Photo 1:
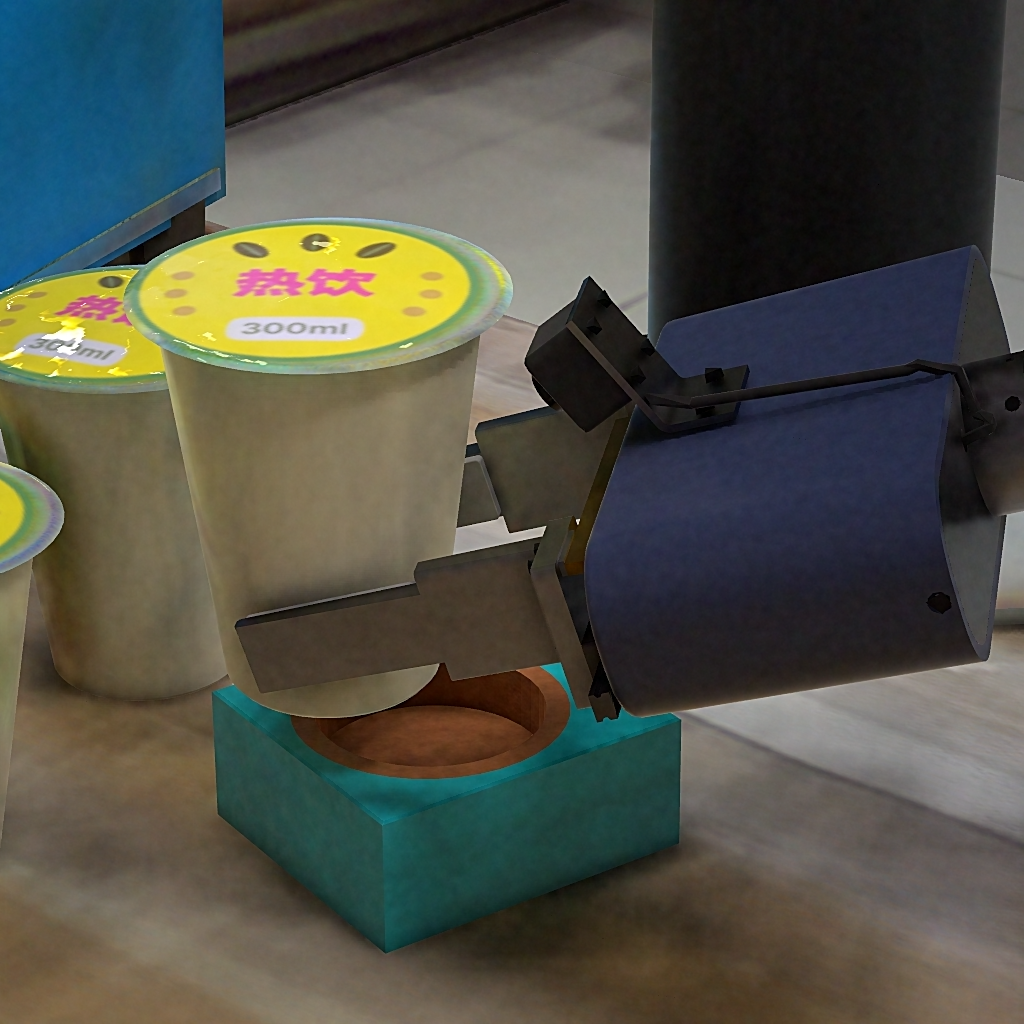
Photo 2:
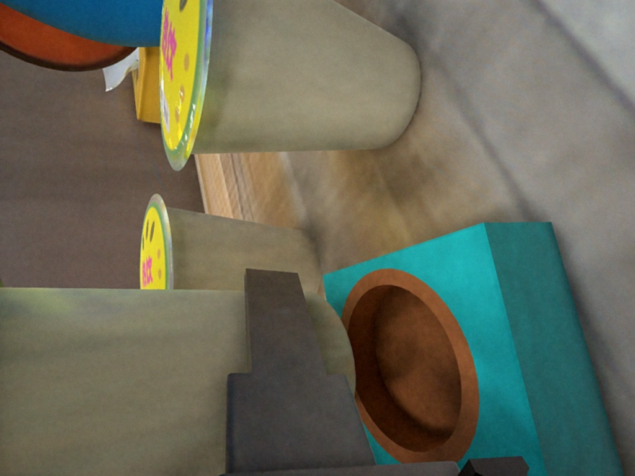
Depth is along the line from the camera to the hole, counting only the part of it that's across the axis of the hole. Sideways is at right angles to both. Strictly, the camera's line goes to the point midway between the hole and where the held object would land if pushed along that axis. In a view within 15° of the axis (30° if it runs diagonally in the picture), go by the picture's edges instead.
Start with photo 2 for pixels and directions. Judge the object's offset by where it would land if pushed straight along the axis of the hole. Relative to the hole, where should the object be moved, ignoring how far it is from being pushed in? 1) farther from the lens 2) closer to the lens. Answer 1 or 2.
2
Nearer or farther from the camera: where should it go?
nearer
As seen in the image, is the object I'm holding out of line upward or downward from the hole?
upward
